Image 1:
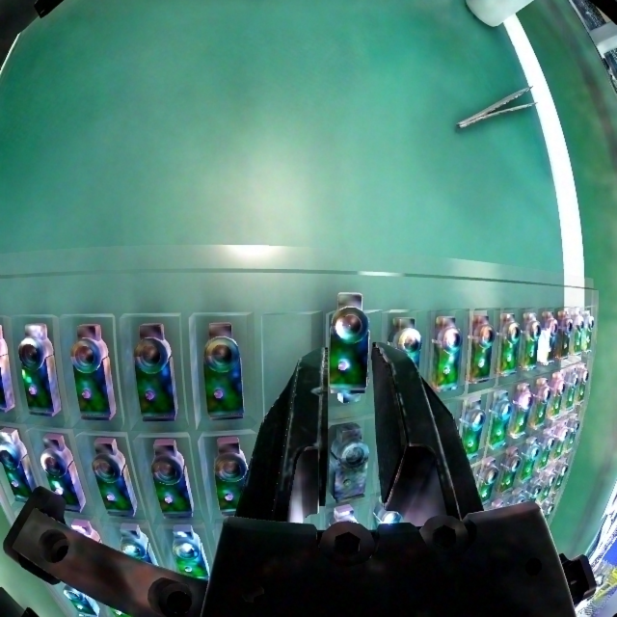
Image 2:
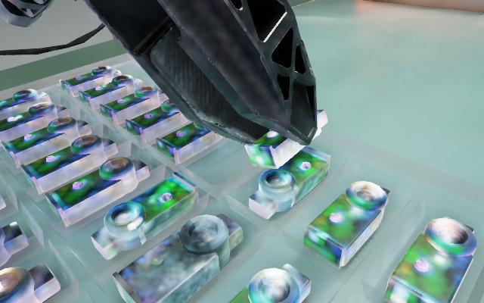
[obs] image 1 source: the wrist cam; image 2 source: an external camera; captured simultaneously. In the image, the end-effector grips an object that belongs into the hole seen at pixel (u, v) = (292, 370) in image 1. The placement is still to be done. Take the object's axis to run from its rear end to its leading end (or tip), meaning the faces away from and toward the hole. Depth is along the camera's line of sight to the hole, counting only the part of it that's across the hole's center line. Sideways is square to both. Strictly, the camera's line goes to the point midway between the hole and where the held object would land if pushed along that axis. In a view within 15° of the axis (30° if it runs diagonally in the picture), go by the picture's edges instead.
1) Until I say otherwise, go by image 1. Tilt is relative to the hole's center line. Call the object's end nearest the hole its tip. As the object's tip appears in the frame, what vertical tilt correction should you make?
Tip tilted down
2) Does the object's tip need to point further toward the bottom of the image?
Yes
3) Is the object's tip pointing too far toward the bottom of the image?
No
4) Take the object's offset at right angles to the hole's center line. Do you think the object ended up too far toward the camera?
No
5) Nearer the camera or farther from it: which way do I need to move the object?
Nearer the camera.
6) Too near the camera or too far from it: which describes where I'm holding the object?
Too far from it.
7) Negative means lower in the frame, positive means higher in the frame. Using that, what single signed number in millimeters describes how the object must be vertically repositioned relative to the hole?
-18.4 mm
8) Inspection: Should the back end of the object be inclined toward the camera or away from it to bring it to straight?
The back end should be inclined 15.9° away from the camera.
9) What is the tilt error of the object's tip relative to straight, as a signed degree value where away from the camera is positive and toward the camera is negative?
+15.9°
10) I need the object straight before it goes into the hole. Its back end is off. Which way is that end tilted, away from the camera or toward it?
Toward the camera.
